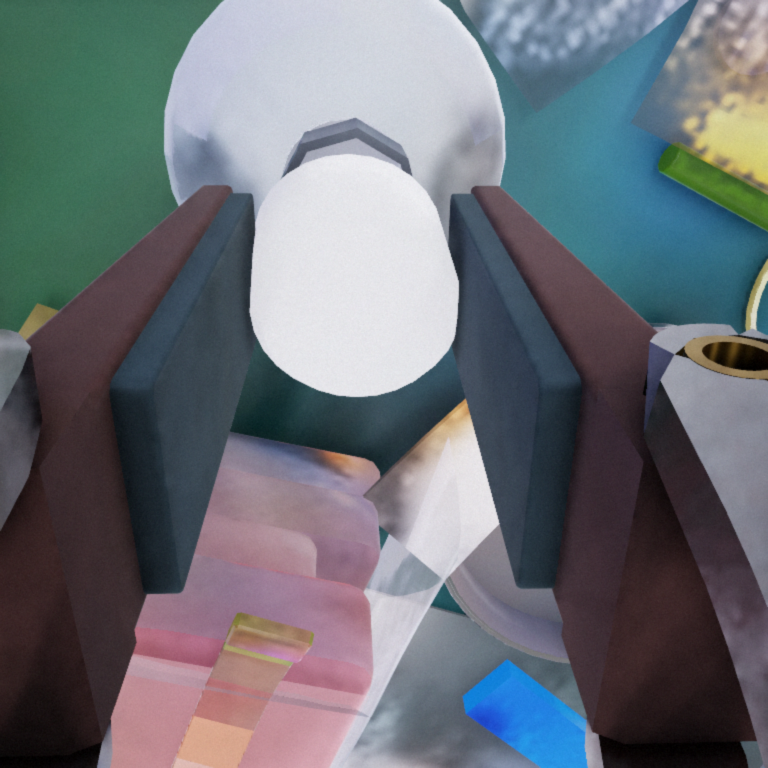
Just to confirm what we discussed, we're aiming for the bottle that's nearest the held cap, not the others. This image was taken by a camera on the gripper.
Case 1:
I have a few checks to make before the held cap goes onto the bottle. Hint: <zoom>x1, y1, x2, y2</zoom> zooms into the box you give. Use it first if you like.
<zoom>90, 40, 480, 430</zoom>
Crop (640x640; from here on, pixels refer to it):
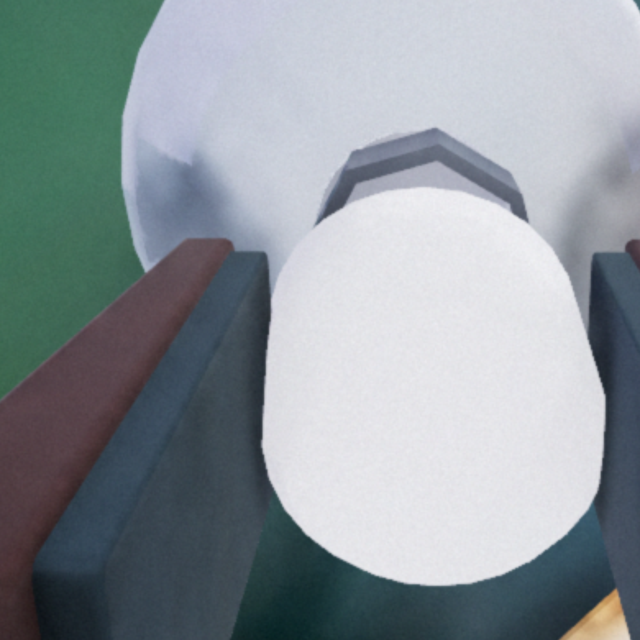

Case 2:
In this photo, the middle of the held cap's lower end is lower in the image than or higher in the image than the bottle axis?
Lower

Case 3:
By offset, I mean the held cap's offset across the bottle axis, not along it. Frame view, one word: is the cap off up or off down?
down

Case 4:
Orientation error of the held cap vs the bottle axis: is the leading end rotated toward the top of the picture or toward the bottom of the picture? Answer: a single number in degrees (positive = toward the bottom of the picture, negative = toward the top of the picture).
-13

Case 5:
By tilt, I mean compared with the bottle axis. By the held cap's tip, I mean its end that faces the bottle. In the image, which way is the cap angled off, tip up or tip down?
Tip up
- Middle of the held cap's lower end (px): (425, 338)
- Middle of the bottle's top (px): (422, 271)
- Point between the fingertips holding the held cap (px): (431, 364)
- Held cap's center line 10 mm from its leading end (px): (425, 395)
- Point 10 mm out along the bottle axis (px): (423, 295)
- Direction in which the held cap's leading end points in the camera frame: [-0.04, -0.62, 0.79]

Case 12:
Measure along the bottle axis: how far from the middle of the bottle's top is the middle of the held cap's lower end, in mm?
Unclear from nearly end-on: about 0 to 13 mm. A look from the side would settle it.
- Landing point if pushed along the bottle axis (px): (423, 309)
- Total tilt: 13 degrees
